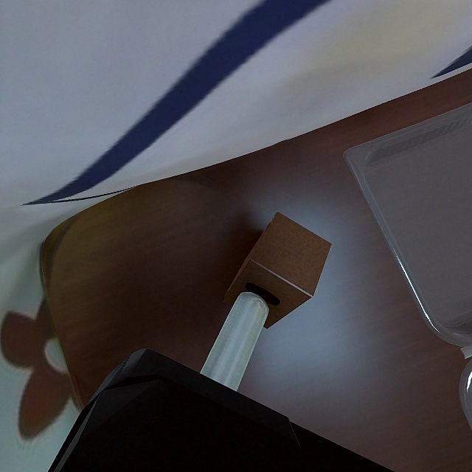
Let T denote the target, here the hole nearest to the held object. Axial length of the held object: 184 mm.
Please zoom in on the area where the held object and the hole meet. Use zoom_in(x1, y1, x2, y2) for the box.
zoom_in(170, 270, 310, 410)
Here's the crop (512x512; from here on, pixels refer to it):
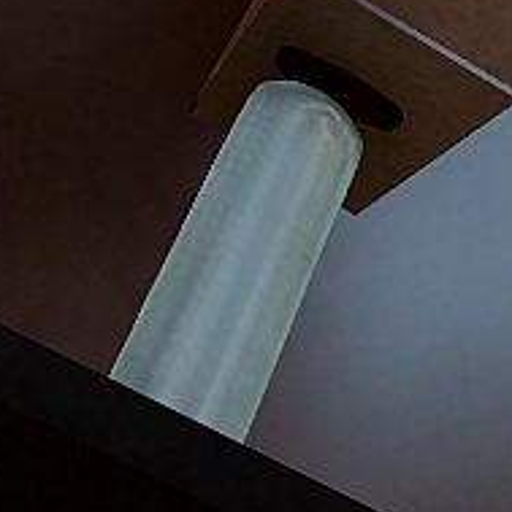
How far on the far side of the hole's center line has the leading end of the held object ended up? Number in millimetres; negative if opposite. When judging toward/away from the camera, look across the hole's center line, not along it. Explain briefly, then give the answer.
Leading end at (317, 100), hole at (337, 89)
Gap along the axis ≈ 3.1 mm
Pushed straight in, it lands at (326, 82)
Its miss has a component of 0.2 px towards the camera
Scale that way ≈ 3.3 px/mm
Offset = 0.2 / 3.3 = 0.1 mm
Answer: -0.1
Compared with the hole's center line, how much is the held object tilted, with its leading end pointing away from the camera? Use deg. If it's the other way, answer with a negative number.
+23
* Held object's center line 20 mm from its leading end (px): (274, 192)
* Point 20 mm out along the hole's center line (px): (279, 208)
